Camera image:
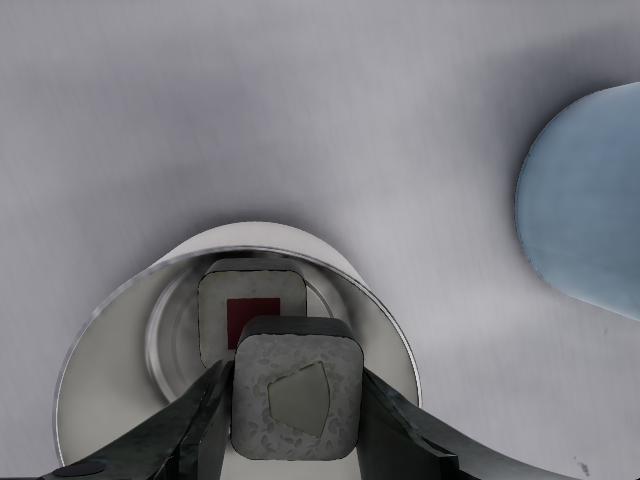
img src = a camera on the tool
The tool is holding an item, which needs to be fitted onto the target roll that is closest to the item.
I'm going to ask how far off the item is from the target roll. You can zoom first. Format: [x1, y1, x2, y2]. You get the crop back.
[110, 130, 460, 480]
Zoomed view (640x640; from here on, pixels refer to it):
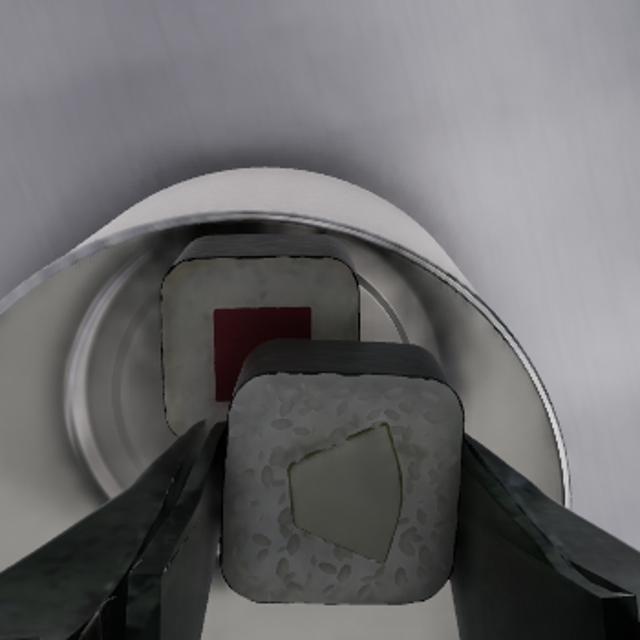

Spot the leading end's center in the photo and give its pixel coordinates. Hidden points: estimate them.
(339, 438)

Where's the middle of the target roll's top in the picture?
(261, 353)

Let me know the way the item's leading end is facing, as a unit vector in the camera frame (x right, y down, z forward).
[-0.09, -0.06, 0.99]

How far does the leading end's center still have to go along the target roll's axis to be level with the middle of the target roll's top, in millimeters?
11.8 mm

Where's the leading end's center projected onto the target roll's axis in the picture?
(257, 375)

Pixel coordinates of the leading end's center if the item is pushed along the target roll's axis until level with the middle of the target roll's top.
(336, 412)

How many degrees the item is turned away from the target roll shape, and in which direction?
4° clockwise

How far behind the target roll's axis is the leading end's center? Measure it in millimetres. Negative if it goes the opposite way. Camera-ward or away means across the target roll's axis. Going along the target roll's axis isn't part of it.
13.5

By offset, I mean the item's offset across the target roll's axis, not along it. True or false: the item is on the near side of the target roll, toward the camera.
False

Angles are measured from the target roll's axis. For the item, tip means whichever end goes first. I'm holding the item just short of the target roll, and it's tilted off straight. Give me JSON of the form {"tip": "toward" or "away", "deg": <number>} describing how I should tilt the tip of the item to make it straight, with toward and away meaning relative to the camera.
{"tip": "toward", "deg": 5}

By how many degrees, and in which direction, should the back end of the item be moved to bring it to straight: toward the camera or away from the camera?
5°, away from the camera

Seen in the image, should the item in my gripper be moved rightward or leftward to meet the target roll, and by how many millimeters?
Leftward, 16.7 mm

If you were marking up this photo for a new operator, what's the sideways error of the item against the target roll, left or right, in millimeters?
Right, 16.7 mm

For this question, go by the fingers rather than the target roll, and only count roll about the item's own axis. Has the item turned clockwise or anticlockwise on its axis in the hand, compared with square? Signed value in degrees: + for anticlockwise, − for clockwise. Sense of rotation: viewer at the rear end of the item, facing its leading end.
0

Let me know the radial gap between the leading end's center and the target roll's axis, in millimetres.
21.4 mm
